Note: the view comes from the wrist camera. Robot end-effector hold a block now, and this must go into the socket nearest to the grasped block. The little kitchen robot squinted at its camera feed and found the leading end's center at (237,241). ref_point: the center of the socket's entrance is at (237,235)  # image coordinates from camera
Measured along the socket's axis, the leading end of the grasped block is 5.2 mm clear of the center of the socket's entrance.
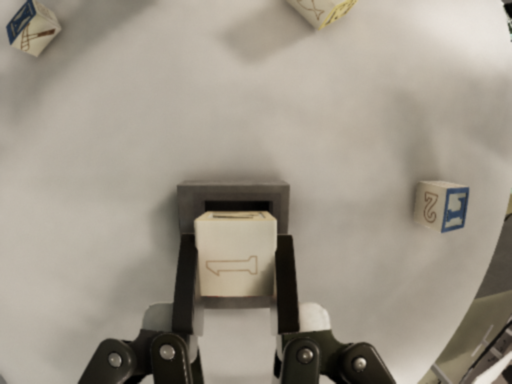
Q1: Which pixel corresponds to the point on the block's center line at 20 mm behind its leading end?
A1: (236,253)

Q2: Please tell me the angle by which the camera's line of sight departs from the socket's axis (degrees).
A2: 20

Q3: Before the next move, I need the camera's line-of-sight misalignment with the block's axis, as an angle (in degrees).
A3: 13

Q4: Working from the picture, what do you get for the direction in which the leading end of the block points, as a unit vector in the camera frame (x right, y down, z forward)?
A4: [-0.06, -0.02, 1.00]

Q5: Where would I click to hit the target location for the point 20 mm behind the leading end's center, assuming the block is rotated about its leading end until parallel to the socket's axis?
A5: (237,260)

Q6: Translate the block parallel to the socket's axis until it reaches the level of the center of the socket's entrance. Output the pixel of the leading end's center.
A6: (237,238)

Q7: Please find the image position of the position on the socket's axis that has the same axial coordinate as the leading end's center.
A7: (237,238)

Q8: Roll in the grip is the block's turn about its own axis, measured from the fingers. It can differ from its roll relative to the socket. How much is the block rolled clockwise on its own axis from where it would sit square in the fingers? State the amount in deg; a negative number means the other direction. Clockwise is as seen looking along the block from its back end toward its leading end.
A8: -1

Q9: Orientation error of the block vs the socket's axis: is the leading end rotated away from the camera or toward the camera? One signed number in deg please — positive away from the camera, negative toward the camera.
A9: +9

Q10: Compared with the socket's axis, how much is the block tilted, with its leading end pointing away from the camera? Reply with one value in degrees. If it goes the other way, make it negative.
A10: +9

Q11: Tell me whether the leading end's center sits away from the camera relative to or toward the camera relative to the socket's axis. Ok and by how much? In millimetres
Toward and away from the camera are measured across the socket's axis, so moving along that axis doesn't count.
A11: 2 mm away

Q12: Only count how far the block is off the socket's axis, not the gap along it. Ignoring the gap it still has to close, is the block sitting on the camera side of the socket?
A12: No

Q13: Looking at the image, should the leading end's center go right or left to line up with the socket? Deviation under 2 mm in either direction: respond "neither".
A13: neither
